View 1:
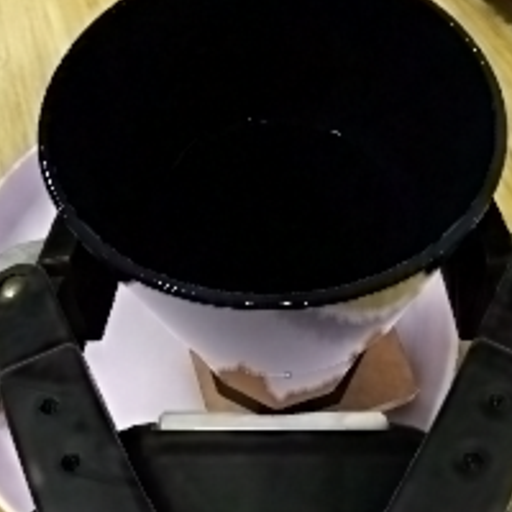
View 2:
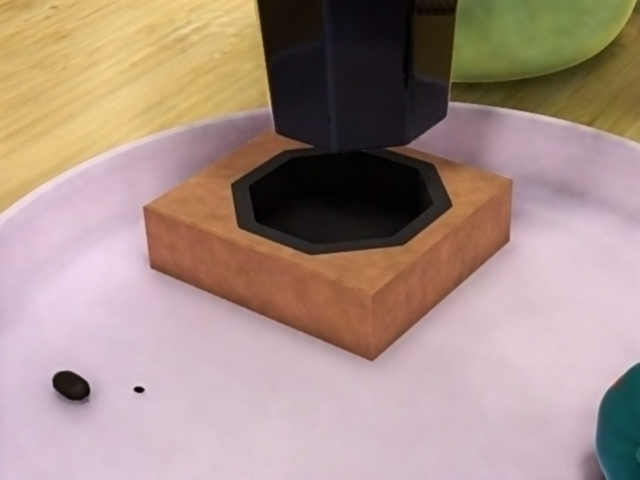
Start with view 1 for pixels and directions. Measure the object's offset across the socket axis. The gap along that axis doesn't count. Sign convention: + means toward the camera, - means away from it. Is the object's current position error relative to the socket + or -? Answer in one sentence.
The error is +.
